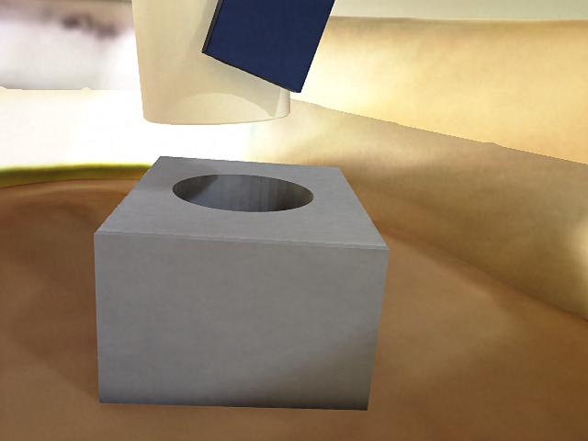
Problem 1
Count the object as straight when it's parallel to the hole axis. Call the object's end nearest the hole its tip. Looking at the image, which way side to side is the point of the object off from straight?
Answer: Right
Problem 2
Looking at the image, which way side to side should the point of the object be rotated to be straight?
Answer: Left
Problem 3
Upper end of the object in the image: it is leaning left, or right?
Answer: left
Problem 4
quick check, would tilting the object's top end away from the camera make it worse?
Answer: yes
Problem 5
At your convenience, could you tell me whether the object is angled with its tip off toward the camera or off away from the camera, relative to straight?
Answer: Toward
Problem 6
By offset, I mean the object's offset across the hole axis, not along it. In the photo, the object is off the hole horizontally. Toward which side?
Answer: The left side
